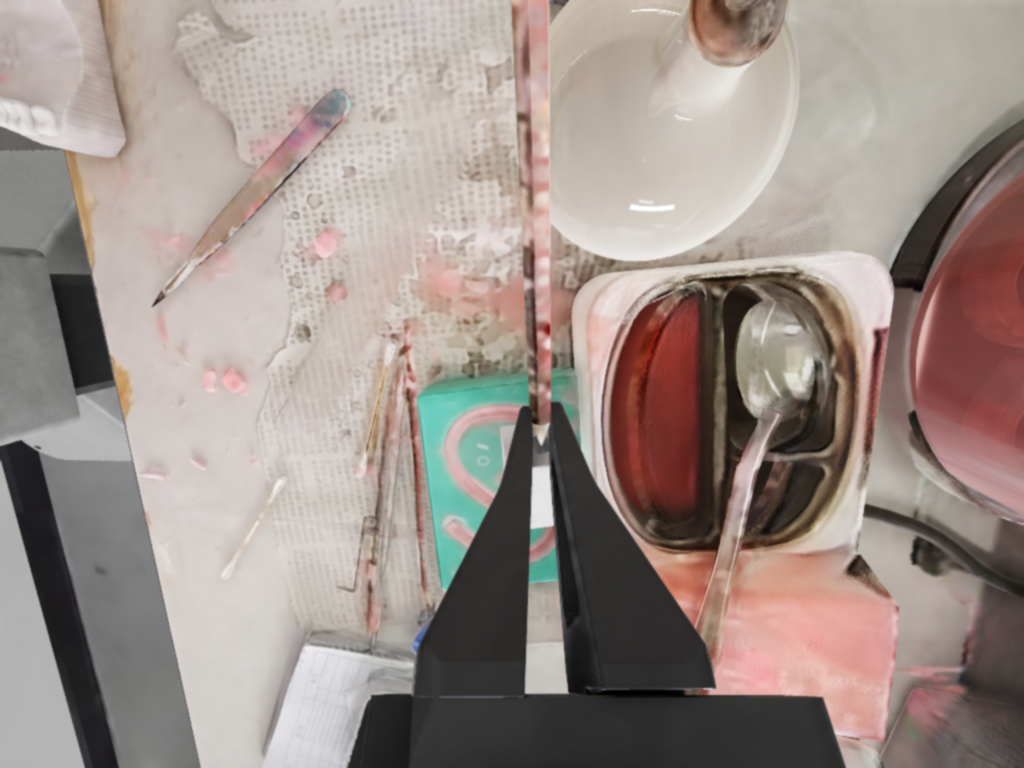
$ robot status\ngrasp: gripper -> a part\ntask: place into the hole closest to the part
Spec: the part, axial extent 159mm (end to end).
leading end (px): (541, 444)
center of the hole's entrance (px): (540, 444)
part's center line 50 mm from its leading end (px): (538, 309)
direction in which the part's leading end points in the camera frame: [0.06, 0.81, 0.59]
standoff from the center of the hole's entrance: 7.1 mm
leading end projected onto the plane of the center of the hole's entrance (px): (541, 458)
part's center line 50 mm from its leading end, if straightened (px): (543, 318)
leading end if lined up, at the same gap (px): (540, 430)
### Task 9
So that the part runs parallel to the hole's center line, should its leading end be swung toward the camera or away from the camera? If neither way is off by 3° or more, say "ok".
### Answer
away
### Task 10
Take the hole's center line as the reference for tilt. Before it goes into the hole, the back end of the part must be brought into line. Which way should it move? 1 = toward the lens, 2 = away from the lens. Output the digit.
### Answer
1
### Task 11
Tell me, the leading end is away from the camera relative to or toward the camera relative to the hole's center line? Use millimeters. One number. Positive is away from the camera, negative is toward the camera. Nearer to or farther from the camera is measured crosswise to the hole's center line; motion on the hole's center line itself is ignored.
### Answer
-6.3
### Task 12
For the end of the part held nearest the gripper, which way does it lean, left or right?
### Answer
left
